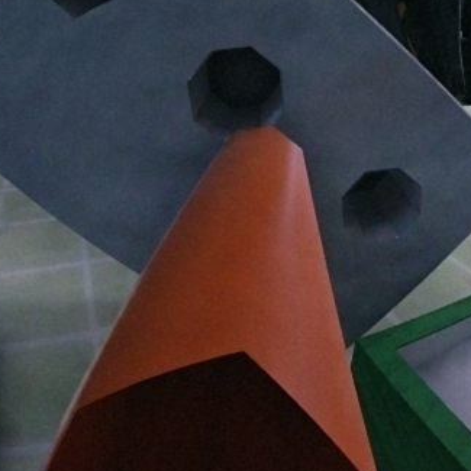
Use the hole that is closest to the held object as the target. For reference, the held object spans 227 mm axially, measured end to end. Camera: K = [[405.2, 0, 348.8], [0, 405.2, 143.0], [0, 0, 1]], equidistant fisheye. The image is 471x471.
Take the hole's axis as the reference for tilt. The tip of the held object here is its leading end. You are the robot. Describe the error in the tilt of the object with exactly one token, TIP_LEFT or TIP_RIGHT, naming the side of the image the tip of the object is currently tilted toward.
TIP_RIGHT

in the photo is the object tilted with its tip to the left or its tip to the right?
right

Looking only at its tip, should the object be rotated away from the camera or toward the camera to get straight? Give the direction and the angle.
Toward the camera, 8°

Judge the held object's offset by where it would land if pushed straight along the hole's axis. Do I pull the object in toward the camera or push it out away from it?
Pull it in toward the camera, 10.9 mm.

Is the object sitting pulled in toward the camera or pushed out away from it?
Pushed out away from the camera, 10.9 mm.
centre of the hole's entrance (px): [236, 95]
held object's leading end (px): [259, 171]
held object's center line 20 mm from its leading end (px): [251, 212]
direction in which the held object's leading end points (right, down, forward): [-0.16, -0.21, 0.97]
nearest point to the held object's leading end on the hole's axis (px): [232, 108]
